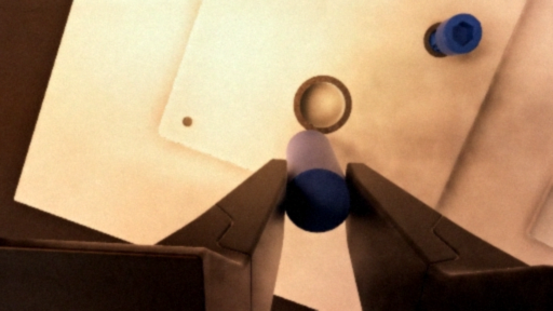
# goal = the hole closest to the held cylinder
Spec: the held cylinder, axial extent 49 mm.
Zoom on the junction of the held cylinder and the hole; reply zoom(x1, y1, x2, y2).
zoom(170, 10, 390, 230)
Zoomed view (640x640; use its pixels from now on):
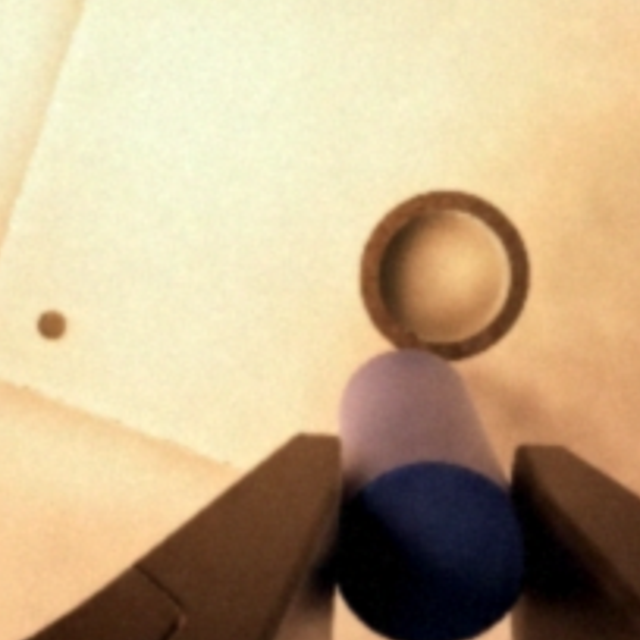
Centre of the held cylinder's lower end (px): (405, 413)
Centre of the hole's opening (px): (444, 277)
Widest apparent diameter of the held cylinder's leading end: 135 px
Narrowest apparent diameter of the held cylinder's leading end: 129 px
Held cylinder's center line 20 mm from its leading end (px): (414, 459)
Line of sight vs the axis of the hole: 6 deg
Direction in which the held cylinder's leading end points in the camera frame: [0.03, -0.24, 0.97]

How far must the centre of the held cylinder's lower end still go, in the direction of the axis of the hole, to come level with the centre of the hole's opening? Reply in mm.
Hard to tell when looking along the axis: about 8 to 25 mm. A look from the side would settle it.
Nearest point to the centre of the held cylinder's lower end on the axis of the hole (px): (457, 279)
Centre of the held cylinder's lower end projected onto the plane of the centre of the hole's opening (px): (397, 398)

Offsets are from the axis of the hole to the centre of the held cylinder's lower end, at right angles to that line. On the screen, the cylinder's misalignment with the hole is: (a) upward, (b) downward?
(b) downward

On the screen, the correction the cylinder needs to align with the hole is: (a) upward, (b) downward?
(a) upward

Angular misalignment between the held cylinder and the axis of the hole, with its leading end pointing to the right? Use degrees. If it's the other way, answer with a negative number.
1

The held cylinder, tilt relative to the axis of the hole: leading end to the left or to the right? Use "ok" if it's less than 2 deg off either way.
ok

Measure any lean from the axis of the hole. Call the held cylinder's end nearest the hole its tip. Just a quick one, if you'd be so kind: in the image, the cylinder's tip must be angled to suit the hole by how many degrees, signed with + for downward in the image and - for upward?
+6°
